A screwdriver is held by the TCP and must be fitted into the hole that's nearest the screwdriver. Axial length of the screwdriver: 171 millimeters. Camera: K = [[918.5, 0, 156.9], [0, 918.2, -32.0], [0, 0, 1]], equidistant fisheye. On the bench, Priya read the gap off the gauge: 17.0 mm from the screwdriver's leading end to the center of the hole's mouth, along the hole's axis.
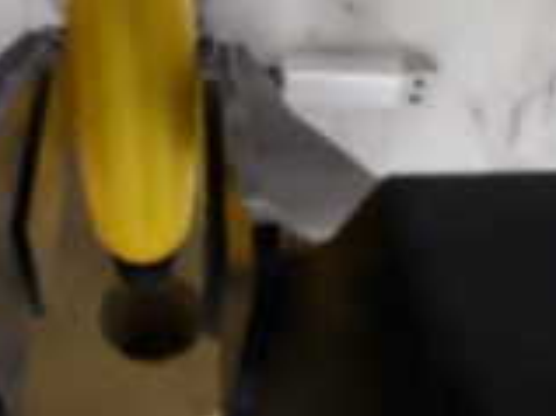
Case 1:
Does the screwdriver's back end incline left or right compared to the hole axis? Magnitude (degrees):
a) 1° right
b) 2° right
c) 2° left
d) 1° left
b
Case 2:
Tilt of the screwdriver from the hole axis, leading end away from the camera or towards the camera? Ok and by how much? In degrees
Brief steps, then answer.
If it were straight, the screwdriver would be seen about 30° from end-on
It's seen about 36° from end-on
Its back end leans 36 - 30 = 6° away from the camera, so its leading end points towards the camera
Answer: 6° towards
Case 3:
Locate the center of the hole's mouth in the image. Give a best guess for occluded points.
[151, 314]
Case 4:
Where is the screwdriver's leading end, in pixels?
[145, 274]
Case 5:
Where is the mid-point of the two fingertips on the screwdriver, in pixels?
[132, 36]
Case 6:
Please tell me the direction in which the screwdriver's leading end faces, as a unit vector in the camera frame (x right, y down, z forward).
[0.03, 0.82, 0.57]
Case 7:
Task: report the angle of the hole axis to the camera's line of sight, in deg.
28
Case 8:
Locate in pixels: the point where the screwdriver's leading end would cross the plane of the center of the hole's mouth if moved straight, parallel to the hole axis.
[150, 313]
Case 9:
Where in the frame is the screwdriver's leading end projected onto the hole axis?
[146, 275]
